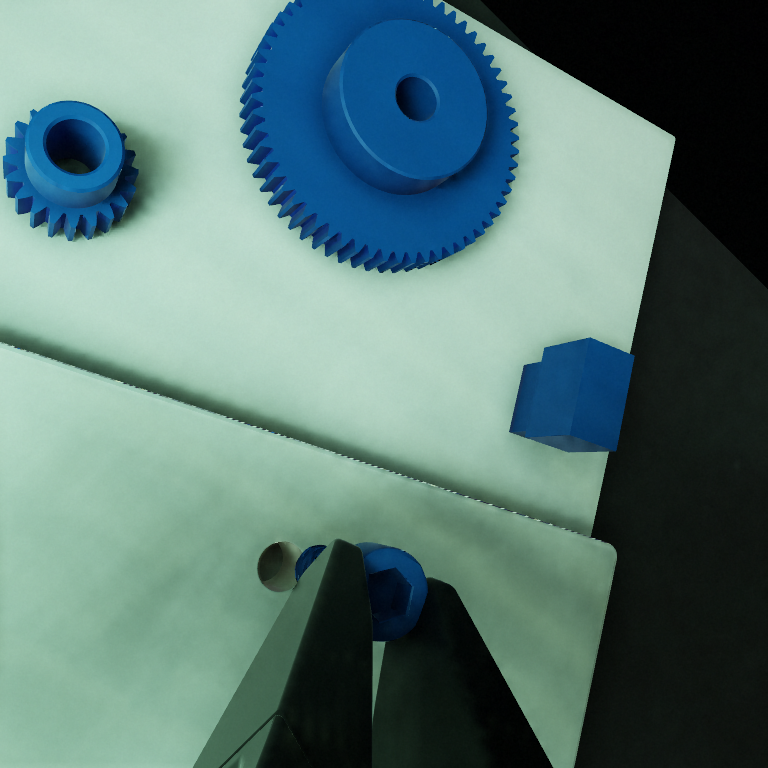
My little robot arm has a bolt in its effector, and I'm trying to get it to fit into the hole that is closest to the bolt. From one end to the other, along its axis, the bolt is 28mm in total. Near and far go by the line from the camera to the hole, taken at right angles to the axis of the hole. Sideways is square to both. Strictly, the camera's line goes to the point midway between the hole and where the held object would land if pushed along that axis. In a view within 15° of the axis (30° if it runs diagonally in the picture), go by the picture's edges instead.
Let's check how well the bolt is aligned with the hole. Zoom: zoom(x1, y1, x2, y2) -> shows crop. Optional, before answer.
zoom(240, 470, 420, 650)
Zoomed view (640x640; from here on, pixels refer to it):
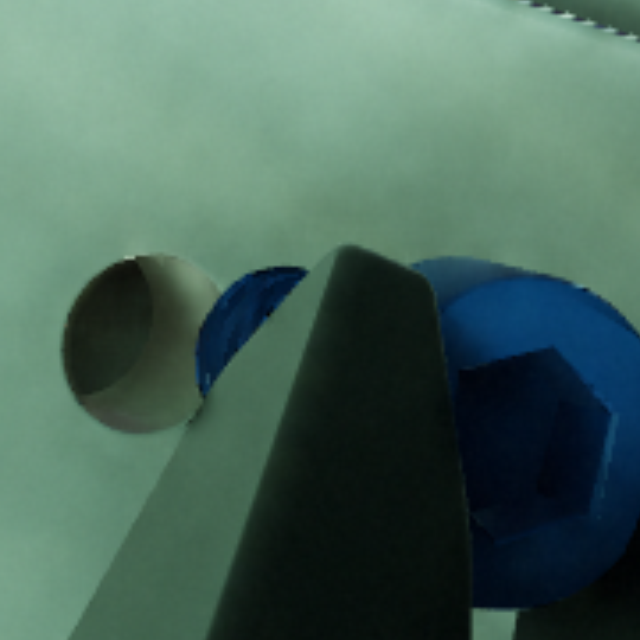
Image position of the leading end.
[272, 352]
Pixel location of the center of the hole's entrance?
[149, 343]
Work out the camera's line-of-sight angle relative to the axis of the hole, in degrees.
18
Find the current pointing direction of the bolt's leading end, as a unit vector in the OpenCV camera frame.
[-0.42, 0.08, 0.91]
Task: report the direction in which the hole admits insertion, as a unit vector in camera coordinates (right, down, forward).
[-0.41, 0.09, 0.91]
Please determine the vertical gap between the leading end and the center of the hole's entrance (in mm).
15.8
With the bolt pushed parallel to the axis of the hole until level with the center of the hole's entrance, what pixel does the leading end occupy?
[170, 316]
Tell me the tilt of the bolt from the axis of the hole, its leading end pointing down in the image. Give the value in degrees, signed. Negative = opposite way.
0
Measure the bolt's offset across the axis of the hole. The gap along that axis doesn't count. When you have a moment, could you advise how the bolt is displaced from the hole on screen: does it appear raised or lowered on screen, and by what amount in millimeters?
Raised, 1.6 mm
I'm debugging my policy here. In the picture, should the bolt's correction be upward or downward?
Downward
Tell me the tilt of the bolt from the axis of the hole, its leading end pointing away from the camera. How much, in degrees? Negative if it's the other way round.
-1
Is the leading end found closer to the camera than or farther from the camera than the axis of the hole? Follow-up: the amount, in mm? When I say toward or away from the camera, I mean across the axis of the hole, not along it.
0.6 mm farther
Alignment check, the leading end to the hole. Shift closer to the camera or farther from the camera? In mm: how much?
0.6 mm closer
